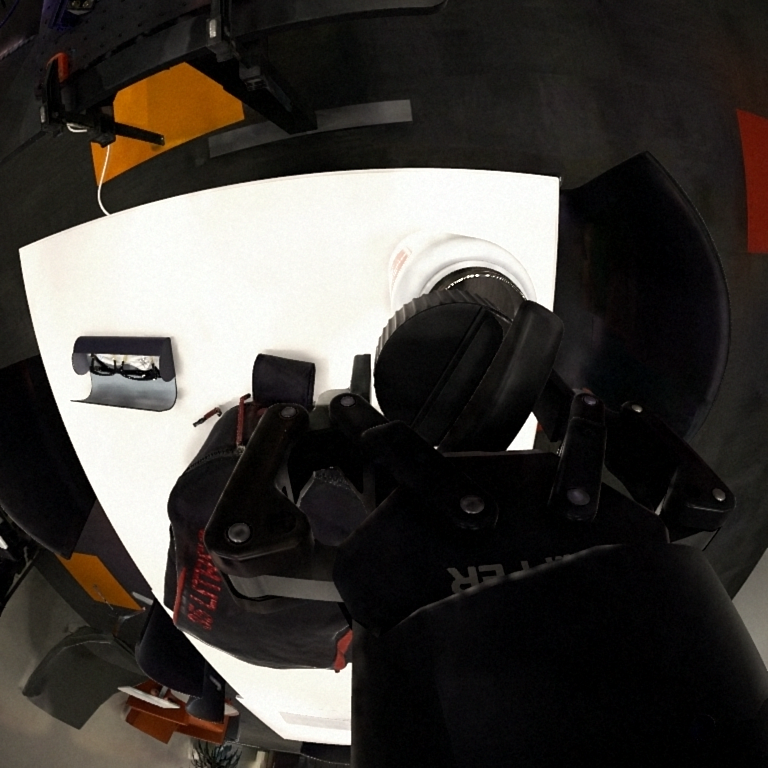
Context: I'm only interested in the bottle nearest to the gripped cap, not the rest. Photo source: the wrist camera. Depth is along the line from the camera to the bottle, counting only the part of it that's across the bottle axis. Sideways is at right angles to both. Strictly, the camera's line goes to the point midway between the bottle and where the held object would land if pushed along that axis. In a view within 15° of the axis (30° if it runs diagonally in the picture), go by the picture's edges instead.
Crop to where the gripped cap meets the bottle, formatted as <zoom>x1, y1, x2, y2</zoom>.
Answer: <zoom>320, 190, 630, 500</zoom>
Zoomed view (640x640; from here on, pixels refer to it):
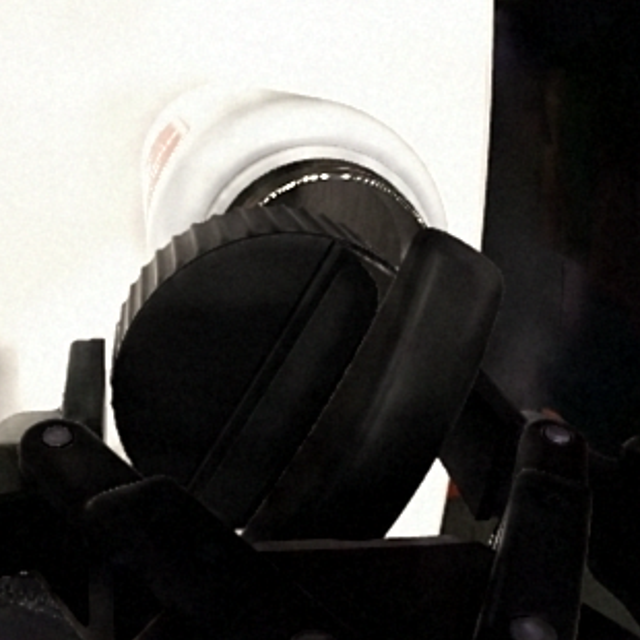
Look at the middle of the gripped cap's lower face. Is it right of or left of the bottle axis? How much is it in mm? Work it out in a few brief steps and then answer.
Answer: Leading end at (263, 349), bottle at (333, 286)
Gap along the axis ≈ 18.7 mm
Pushed straight on, it lands at (252, 323)
Its miss has a component of 88.0 px left
Scale that way ≈ 3.99 px/mm
Offset = 88.0 / 3.99 = 22.1 mm
So: Left, 22.1 mm
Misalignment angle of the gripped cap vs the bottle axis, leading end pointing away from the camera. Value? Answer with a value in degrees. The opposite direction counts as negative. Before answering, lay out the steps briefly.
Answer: Leading end at (263, 349)
50 mm back along its center line: (310, 471)
If it were straight, that would be at (306, 454)
The difference has a component of 17.3 px away from the camera
At about 4.99 px/mm, that's 17.3 / 4.99 = 3.5 mm
Its tail end leans asin(3.5 / 50) = 4° that way, so its leading end points towards the camera
So: -4
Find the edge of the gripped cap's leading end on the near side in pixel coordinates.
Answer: (182, 227)
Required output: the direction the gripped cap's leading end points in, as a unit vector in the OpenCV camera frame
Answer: [-0.02, -0.48, 0.88]
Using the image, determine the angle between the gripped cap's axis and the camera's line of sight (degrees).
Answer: 27°
